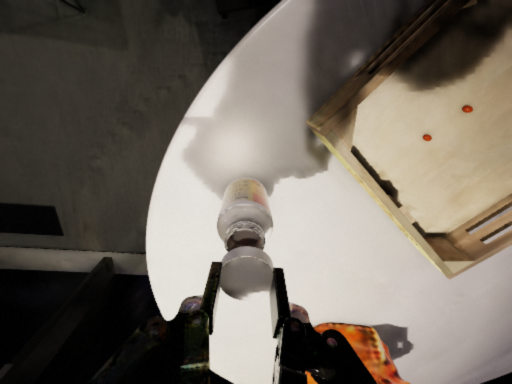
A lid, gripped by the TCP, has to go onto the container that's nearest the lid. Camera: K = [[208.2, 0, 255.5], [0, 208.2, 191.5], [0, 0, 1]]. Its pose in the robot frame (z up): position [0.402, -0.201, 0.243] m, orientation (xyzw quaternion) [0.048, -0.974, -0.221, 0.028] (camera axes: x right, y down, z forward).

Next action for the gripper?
Swing the lid's rear end 5 degrees farther from the camera, pivoting on its leading end. Move the lid 1.9 mm left and 3.5 mm farther from the camera. Then push it straight on.
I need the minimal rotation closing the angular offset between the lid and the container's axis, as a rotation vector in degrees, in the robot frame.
[-5, -1, 0]
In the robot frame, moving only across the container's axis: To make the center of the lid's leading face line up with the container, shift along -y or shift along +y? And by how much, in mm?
+y, 3.7 mm
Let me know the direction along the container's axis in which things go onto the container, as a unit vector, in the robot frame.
[0.00, 0.00, -1.00]
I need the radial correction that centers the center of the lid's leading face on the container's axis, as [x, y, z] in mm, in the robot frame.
[1.6, 3.7, 0.0]
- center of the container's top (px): (244, 245)
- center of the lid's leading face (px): (246, 268)
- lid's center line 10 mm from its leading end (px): (246, 278)
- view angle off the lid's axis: 41 degrees
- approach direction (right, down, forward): [-0.03, -0.43, 0.90]
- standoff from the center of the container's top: 30.4 mm
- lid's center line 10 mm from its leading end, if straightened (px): (246, 279)
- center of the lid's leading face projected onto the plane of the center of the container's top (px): (246, 242)
